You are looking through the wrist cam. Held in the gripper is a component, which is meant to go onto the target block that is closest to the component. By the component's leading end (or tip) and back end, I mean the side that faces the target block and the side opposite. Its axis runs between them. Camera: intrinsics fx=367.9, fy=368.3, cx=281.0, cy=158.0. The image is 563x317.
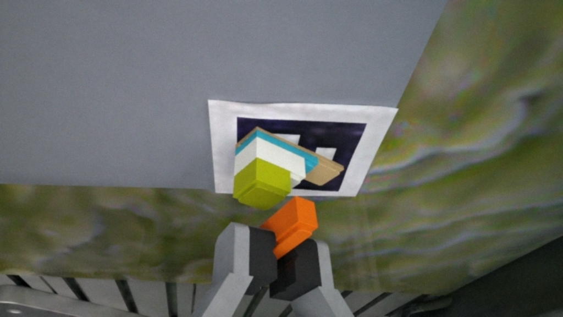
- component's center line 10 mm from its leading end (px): x=279, y=247
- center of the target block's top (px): x=261, y=199
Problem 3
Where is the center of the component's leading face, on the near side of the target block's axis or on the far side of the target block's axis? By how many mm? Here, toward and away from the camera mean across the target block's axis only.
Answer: near side, 1.9 mm
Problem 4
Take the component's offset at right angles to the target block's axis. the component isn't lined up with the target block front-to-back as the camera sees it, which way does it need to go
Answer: back, away from the camera
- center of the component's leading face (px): x=277, y=221
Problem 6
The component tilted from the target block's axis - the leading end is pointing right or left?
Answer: left
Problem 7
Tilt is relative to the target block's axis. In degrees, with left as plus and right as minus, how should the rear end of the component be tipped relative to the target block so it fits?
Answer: +3°
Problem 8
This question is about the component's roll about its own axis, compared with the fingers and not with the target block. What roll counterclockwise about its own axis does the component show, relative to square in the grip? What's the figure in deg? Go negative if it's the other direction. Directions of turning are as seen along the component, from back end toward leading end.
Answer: -6
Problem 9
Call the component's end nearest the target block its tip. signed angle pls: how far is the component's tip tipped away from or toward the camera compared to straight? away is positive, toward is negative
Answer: +5°
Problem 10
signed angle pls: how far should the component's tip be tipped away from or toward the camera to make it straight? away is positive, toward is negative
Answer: -5°
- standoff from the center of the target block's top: 10.0 mm
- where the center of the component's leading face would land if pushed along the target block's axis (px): x=277, y=196
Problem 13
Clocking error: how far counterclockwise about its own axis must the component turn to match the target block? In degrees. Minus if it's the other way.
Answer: -3
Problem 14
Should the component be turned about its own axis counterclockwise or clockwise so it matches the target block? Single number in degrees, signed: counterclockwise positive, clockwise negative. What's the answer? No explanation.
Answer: -3
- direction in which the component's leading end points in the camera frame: [-0.07, -0.75, 0.65]
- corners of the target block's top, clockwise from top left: x=235, y=201, x=256, y=185, x=287, y=197, x=265, y=211
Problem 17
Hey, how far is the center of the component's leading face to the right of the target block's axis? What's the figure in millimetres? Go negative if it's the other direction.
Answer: 5.7
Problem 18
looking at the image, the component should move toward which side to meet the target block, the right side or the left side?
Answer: the left side
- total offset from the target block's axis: 6.0 mm
